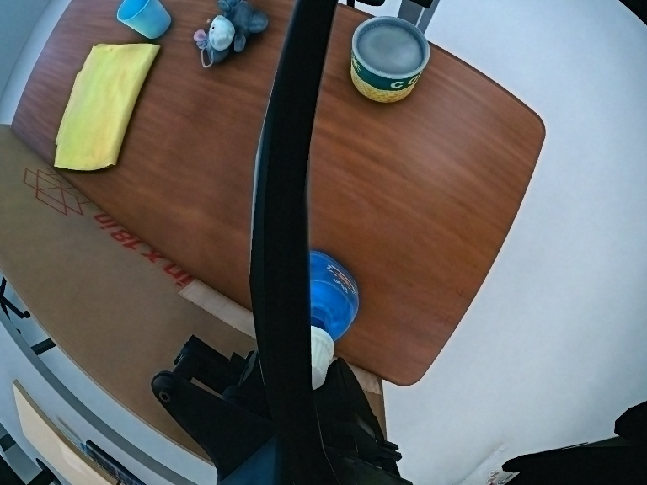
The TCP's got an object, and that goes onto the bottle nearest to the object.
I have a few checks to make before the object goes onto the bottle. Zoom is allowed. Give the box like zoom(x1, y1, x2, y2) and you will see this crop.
zoom(240, 280, 340, 380)
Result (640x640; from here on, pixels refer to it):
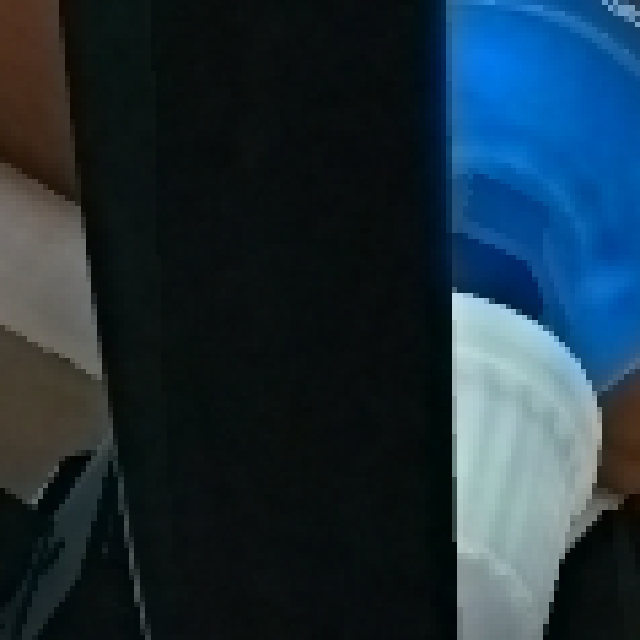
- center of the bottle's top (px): [457, 321]
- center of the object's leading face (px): [440, 409]
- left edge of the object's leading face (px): [282, 372]
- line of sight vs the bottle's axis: 24.5°
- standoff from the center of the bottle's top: 21.8 mm
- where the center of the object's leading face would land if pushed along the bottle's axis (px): [466, 303]
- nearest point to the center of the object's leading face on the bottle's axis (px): [431, 429]
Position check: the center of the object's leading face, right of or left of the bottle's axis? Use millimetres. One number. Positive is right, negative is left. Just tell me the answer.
0.3
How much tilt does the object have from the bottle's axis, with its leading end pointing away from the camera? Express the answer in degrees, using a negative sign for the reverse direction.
-14.8
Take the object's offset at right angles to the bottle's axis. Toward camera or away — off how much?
1.9 mm toward the camera.
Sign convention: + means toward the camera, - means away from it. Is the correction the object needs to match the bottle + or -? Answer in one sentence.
The correction is -.
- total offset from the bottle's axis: 1.9 mm
